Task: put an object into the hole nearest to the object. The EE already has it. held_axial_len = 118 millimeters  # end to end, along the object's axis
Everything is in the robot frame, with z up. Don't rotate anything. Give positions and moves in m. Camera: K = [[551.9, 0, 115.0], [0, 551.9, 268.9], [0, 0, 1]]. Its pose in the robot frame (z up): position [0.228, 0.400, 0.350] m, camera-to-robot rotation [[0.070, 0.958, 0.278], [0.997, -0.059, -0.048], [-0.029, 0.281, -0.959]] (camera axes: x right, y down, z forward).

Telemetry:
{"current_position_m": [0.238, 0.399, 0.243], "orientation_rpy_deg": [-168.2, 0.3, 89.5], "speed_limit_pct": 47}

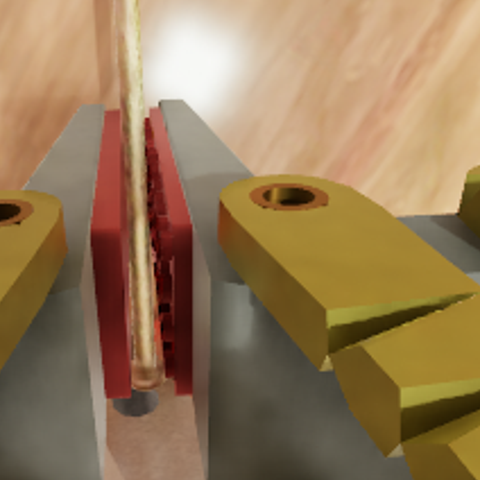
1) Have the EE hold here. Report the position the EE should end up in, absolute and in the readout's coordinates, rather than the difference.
[0.238, 0.399, 0.243]
